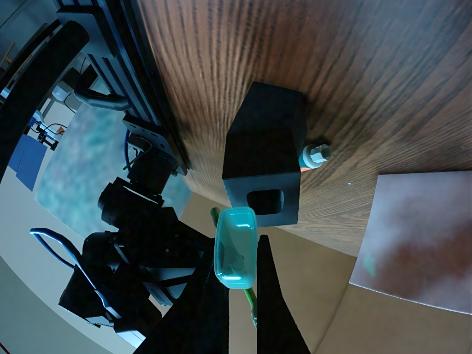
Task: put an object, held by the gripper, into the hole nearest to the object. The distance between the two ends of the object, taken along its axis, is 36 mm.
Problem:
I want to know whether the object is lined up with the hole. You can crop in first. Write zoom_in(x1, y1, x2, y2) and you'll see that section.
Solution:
zoom_in(140, 170, 320, 350)
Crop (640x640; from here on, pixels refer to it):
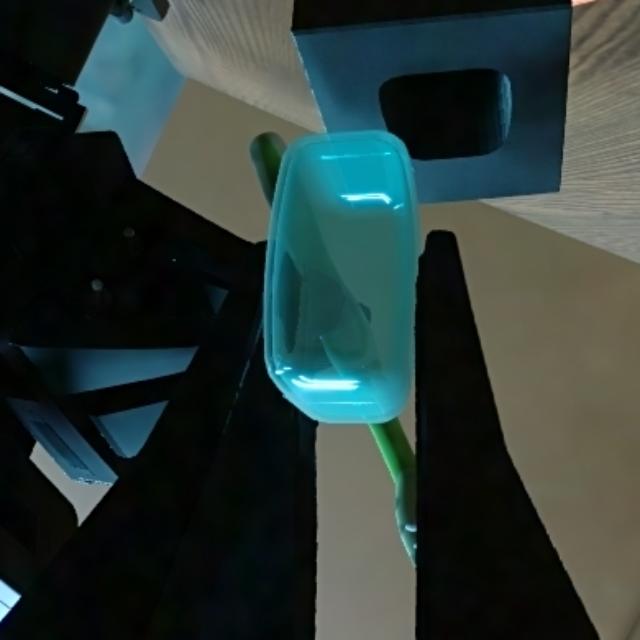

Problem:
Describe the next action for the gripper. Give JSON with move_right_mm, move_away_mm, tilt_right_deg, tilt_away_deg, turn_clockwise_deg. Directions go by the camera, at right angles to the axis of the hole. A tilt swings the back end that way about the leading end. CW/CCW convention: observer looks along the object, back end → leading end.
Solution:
{"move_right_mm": 13.9, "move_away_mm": 4.0, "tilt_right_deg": 1, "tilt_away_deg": 1, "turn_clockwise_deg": 0}
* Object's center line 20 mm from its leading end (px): (349, 292)
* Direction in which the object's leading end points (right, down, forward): [0.05, -0.72, 0.69]
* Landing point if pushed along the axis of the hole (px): (357, 104)
